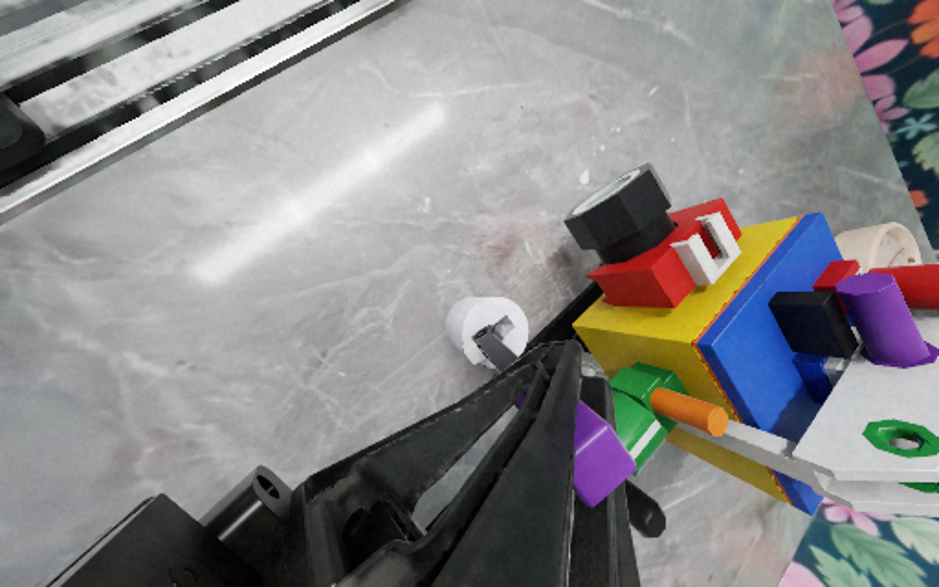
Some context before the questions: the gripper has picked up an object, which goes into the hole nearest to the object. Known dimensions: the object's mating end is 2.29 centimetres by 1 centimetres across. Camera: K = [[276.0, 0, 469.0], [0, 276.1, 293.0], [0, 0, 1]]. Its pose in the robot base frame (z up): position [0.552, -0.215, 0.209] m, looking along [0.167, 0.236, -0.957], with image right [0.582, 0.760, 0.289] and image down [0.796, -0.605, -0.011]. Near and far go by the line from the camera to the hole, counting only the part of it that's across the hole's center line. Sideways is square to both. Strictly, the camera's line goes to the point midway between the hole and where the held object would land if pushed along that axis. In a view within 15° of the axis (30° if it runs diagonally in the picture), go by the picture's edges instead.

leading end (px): (480, 339)
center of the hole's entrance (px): (497, 332)
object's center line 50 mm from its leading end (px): (503, 368)
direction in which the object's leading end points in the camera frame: [-0.16, -0.08, 0.98]
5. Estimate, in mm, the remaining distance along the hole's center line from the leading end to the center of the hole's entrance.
Unclear from this far: roughly 0 to 15 mm. A closer look would help.
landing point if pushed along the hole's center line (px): (479, 338)
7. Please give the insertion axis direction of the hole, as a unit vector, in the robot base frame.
[0.00, 0.00, -1.00]
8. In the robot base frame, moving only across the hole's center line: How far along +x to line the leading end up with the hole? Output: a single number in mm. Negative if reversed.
+4.5
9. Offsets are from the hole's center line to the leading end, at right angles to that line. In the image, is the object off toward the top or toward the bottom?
Bottom
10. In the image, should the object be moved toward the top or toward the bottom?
Top
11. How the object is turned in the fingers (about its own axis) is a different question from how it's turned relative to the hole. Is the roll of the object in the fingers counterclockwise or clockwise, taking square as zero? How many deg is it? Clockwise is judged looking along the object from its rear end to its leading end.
clockwise, 1°
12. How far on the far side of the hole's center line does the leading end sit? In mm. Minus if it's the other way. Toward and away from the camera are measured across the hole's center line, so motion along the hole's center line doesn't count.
-9.8
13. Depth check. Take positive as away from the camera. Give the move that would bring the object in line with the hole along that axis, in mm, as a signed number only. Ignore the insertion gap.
+9.8
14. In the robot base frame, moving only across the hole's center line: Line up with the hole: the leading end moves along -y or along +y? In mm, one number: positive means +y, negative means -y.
+11.4
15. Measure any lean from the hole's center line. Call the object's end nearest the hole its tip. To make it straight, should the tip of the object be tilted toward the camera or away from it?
The tip should be tilted 5° toward the camera.
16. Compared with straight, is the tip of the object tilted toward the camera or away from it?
The tip is tilted 5° away from the camera.
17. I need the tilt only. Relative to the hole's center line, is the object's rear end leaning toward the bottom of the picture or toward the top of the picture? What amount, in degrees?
down, 8°
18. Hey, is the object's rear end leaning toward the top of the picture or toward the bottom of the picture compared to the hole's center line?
down
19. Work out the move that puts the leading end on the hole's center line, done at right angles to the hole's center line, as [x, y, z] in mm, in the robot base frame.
[4.5, 11.4, 0.0]
